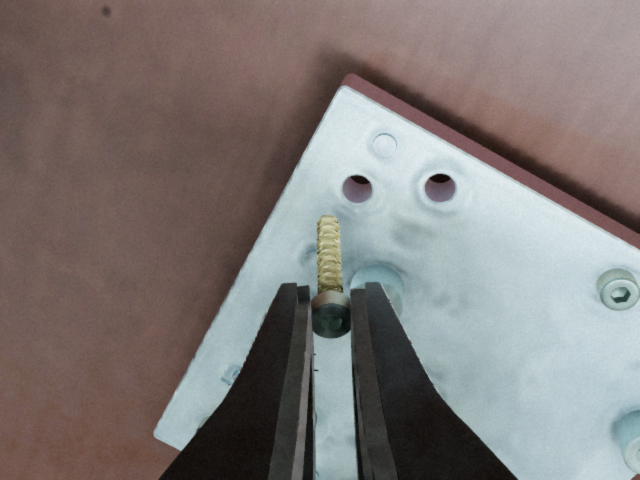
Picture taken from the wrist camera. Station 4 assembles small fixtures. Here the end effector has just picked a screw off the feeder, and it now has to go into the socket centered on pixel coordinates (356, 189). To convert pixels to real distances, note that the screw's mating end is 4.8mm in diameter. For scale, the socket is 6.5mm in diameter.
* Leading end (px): [327, 221]
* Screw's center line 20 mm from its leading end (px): [329, 275]
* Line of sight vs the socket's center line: 22 deg
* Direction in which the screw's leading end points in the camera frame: [-0.01, -0.55, 0.84]
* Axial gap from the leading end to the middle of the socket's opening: 4 mm
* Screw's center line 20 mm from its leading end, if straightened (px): [313, 263]
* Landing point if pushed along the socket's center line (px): [330, 214]
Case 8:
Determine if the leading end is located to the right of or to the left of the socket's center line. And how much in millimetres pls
4 mm left
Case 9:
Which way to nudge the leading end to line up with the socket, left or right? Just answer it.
Right
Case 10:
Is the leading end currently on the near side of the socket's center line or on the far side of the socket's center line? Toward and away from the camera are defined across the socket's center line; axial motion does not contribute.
Far side
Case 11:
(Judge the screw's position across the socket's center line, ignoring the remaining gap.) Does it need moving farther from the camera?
No.
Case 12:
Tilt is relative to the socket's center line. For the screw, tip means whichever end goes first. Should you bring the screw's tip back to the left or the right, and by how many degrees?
The right, 11°
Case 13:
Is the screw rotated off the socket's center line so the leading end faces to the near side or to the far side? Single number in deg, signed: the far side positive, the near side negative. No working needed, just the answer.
-5
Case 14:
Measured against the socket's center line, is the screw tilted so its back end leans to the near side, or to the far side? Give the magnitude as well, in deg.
5 deg to the far side
